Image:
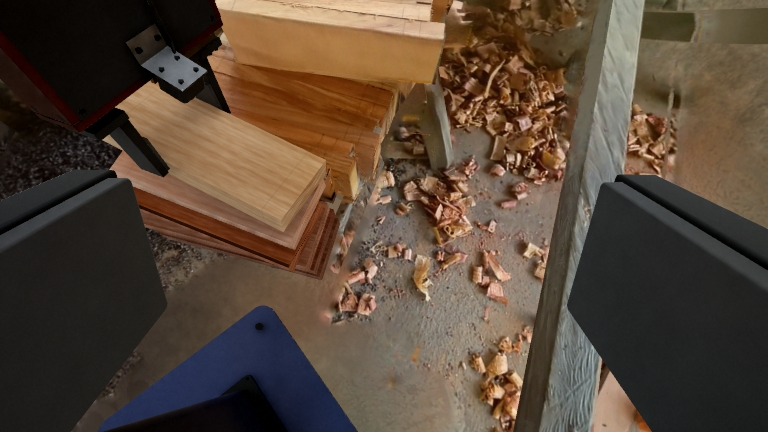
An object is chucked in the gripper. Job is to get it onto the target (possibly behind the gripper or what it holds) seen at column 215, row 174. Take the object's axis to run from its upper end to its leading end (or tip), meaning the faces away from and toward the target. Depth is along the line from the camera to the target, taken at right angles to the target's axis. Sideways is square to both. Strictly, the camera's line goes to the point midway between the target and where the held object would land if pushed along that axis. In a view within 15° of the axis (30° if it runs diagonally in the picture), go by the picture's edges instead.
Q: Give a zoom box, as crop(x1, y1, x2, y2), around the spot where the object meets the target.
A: crop(60, 0, 410, 350)
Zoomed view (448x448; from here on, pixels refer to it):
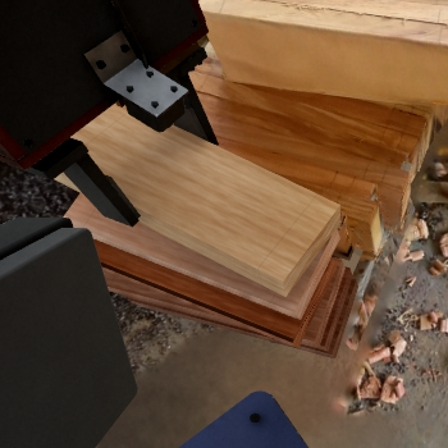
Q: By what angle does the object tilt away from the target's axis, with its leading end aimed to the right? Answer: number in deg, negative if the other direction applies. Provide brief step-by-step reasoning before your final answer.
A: Leading end at [198, 200]
20 mm back along its center line: [192, 183]
If it were straight, that would be at [187, 187]
The difference has a component of 6.5 px to the right
At about 1.45 px/mm, that's 6.5 / 1.45 = 4.5 mm
Its upper end leans asin(4.5 / 20) = 13° that way, so its leading end points to the left
Answer: -13
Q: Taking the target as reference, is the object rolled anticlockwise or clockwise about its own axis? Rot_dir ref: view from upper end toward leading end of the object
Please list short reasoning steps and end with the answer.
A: Across its leading end, its midline runs from [164, 235] to [229, 169]
Matched to the target, that would run from [168, 237] to [226, 168]
So it's rolled about 5° clockwise
Answer: Clockwise
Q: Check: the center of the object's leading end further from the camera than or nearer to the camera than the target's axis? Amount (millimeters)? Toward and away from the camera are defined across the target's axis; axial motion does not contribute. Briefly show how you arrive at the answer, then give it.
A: Leading end at [198, 200], target at [198, 223]
Gap along the axis ≈ 15.2 mm
Pushed straight on, it lands at [206, 210]
Its miss has a component of 5.8 px further from the camera
Scale that way ≈ 1.14 px/mm
Offset = 5.8 / 1.14 = 5.1 mm
Answer: 5.1 mm further
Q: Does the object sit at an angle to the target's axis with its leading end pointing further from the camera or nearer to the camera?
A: Nearer
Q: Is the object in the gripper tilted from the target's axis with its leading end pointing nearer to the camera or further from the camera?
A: Nearer
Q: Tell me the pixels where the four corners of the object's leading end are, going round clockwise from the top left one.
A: [50, 177], [125, 119], [340, 223], [285, 297]
